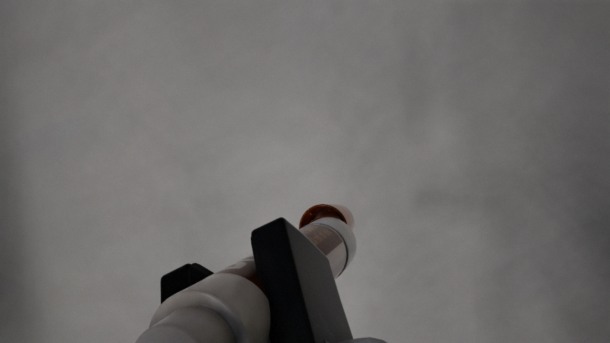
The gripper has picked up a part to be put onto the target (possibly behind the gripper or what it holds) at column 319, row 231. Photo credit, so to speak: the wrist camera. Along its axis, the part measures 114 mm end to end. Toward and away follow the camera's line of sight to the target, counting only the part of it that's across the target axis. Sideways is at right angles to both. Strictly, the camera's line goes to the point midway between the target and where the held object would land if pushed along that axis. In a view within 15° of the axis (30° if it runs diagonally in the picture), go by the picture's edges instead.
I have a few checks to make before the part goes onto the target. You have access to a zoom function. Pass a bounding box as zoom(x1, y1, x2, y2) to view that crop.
zoom(260, 190, 380, 310)
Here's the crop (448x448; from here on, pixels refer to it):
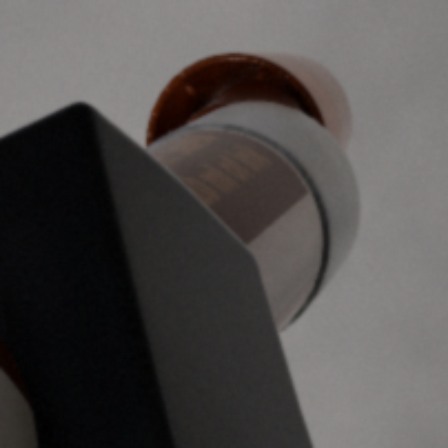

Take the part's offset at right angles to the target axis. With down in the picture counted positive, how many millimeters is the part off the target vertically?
5 mm

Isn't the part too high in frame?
No

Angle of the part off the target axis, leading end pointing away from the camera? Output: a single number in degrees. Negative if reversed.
0

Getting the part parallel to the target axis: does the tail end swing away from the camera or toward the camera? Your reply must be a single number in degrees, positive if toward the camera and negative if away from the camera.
0

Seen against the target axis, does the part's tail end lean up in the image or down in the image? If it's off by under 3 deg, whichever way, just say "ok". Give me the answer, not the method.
ok

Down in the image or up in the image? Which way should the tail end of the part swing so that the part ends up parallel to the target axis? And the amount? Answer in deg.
1 deg up

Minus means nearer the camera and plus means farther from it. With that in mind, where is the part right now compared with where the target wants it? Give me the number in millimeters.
-4 mm

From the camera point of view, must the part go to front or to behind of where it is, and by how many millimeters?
To behind, 4 mm

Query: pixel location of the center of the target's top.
(221, 154)

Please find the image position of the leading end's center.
(259, 203)

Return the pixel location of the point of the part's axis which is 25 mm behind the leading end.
(188, 258)

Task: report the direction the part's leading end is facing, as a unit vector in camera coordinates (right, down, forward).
[0.26, -0.03, 0.97]

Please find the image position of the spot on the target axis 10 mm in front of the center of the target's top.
(194, 168)

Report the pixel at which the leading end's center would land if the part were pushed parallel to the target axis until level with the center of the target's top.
(283, 186)

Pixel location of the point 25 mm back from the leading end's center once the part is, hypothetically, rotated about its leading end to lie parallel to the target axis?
(186, 253)
